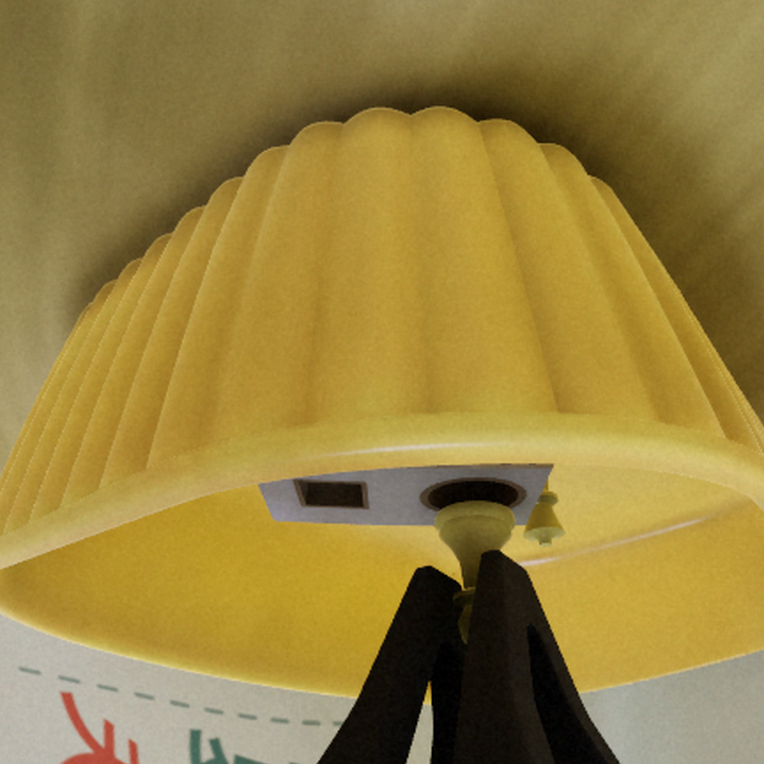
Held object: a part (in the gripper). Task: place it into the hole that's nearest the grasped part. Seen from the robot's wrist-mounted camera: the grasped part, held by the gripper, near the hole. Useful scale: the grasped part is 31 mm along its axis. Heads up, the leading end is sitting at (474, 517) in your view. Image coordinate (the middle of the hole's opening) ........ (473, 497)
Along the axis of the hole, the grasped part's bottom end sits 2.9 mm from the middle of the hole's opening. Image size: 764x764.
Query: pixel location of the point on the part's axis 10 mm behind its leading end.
(476, 560)

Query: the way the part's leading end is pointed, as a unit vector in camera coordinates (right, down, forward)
[-0.05, -0.70, 0.72]

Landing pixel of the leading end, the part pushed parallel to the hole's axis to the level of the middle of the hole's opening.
(474, 505)

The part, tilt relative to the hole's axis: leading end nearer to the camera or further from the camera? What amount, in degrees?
6° further

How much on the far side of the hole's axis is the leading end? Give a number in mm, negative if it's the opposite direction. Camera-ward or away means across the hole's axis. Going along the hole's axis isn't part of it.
4

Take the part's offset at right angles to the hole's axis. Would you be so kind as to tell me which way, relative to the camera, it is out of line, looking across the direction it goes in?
Away from the camera

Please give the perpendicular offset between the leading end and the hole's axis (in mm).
4

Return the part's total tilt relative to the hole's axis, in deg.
6
